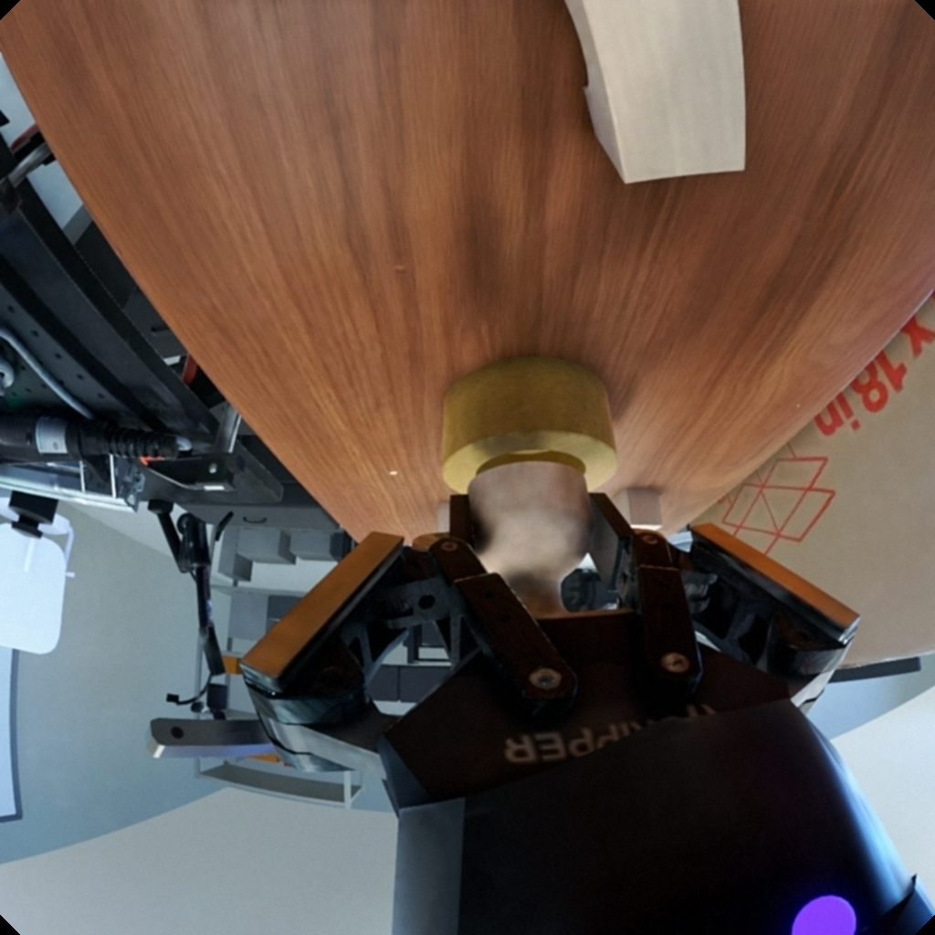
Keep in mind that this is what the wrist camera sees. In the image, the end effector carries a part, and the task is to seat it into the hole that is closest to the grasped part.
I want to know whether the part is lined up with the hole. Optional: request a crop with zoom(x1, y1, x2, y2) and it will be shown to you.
zoom(260, 370, 620, 730)
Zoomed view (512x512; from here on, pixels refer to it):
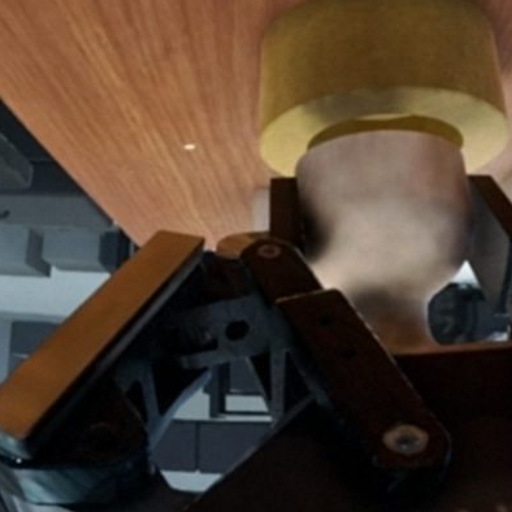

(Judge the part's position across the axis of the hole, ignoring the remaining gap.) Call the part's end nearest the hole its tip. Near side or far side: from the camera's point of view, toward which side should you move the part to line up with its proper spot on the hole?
Far side

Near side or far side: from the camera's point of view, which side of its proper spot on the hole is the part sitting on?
Near side

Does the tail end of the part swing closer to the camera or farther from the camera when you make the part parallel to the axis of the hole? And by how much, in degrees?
Farther, 1°

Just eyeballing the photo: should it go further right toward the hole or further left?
It should go further right.

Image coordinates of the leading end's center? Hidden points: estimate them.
(379, 167)

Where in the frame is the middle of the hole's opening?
(385, 149)

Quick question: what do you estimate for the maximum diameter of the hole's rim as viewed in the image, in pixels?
158 px

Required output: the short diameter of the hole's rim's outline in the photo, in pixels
63 px

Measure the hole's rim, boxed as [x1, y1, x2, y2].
[306, 114, 463, 178]

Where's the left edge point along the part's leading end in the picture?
(295, 173)

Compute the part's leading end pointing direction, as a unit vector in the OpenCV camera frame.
[-0.01, -0.90, 0.44]

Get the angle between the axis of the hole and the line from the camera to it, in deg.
67°

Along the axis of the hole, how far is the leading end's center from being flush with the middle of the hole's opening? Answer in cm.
1.71 cm
